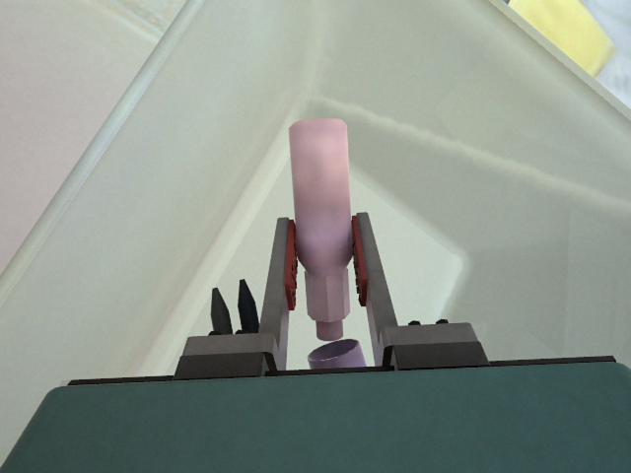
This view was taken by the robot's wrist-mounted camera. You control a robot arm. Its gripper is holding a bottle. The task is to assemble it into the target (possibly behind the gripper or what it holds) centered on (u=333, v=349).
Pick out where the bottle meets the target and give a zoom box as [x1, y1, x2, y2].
[250, 240, 420, 410]
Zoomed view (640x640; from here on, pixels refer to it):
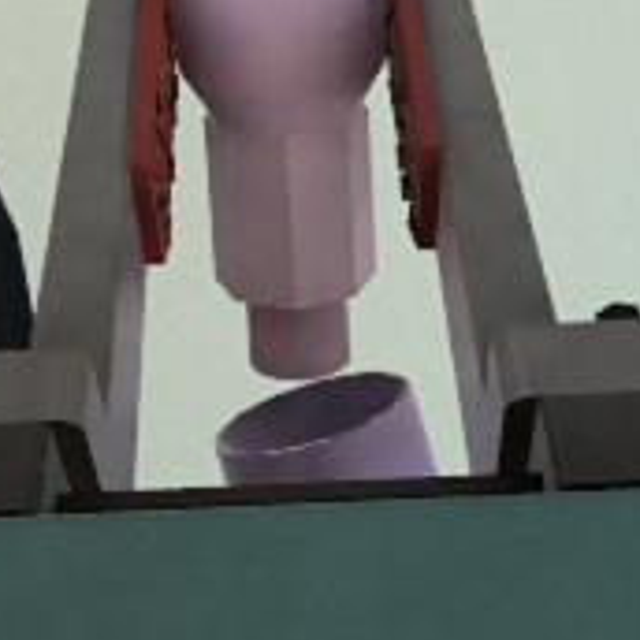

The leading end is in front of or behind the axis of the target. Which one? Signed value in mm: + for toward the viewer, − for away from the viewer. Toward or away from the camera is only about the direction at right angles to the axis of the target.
-5.0

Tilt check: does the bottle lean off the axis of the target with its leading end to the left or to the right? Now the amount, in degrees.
12° left

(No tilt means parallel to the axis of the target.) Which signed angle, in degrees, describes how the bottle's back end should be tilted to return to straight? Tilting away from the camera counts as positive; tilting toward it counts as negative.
+13°

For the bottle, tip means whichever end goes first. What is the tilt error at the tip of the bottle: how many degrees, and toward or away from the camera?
13° away from the camera
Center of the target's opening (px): (312, 411)
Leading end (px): (300, 357)
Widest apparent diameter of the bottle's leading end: 101 px
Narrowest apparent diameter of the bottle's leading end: 46 px
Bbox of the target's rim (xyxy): [225, 375, 401, 452]
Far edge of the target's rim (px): (305, 387)
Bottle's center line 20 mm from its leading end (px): (291, 208)
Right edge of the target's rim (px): (400, 383)
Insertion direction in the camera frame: [0.29, 0.96, -0.04]
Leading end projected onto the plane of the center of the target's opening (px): (312, 399)
